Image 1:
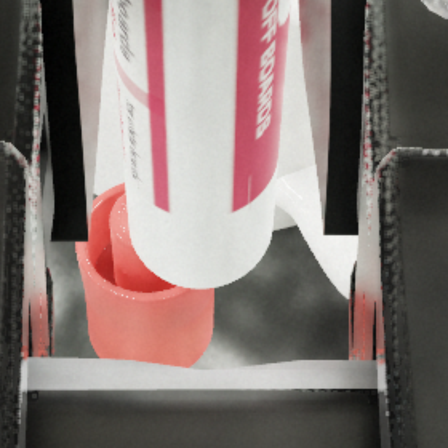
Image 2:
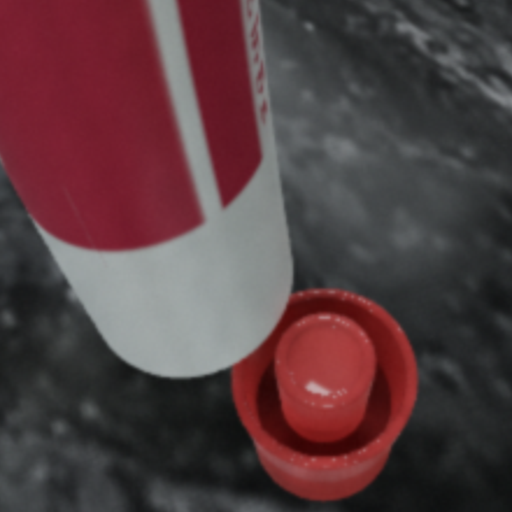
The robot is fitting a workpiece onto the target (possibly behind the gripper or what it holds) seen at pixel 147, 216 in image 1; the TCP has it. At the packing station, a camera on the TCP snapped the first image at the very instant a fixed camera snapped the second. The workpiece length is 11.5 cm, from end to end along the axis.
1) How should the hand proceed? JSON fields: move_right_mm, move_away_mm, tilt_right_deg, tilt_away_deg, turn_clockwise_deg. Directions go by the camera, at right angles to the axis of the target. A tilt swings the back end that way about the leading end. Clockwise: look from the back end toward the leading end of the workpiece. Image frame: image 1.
{"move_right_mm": -6.5, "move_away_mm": 9.4, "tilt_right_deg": 1, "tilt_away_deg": 7, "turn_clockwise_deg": 0}
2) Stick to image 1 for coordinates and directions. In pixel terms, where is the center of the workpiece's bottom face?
(201, 225)
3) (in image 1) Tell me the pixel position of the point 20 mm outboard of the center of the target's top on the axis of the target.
(145, 121)
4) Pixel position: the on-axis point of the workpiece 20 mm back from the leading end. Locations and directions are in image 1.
(200, 143)
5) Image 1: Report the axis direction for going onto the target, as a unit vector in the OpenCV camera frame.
[-0.04, 0.64, 0.76]
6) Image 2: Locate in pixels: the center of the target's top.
(325, 359)
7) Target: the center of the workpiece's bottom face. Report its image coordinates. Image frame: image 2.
(192, 284)
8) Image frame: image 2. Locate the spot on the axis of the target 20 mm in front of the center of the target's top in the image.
(329, 268)
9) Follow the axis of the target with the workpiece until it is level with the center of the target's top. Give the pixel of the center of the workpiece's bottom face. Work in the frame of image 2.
(207, 336)
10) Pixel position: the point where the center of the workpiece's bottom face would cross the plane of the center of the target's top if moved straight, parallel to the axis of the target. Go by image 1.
(200, 279)
